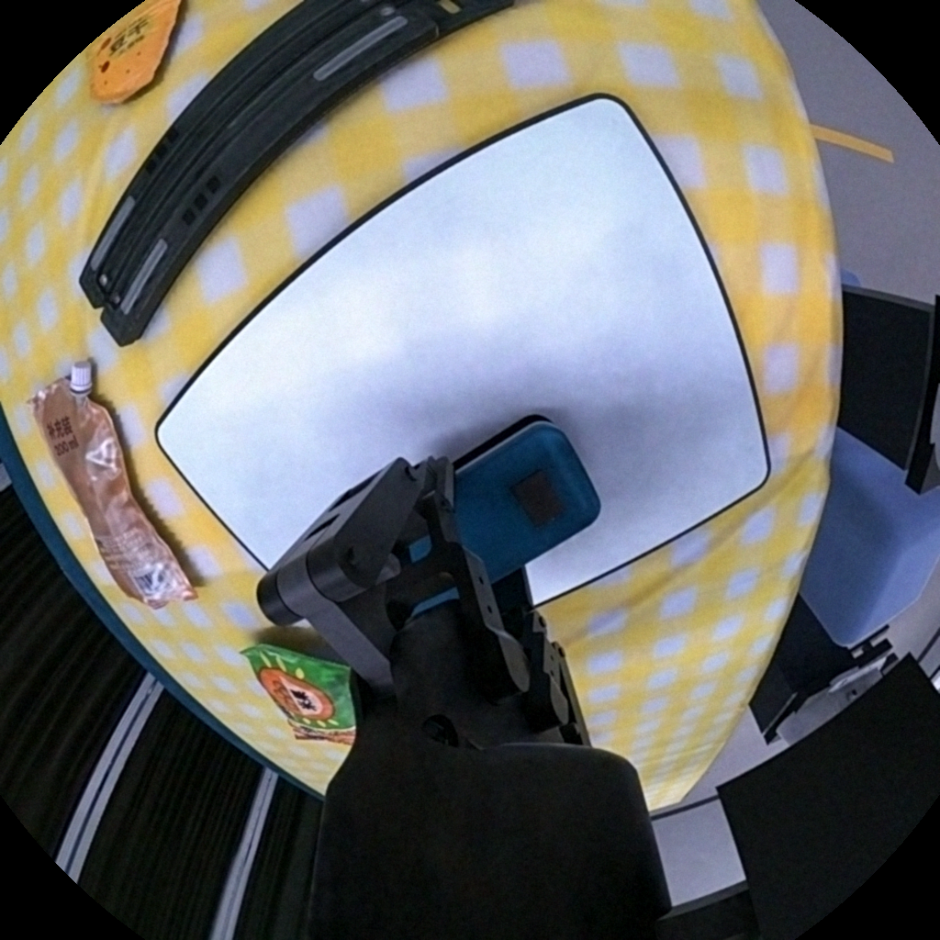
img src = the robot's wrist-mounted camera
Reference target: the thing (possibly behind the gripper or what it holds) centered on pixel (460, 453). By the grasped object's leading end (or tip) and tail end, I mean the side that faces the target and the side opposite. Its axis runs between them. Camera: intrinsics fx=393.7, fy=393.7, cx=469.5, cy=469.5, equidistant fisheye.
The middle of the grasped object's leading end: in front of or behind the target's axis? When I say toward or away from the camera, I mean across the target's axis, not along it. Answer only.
Behind
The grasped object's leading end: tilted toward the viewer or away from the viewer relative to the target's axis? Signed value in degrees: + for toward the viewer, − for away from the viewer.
-4
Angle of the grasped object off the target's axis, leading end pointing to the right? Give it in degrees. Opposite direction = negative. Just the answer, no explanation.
-7
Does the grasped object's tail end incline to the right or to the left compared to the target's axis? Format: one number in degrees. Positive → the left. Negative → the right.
-7
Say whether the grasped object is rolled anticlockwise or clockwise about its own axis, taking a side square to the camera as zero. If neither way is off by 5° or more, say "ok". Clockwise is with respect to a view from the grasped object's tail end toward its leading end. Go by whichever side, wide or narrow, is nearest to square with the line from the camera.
Anticlockwise
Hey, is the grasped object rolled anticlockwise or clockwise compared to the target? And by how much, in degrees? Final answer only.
0°
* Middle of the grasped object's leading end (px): [467, 513]
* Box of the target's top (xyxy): [147, 84, 774, 667]
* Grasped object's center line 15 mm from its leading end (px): [471, 530]
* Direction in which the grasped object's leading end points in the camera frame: [-0.11, -0.41, 0.91]
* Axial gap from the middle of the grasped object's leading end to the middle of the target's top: 11.1 mm
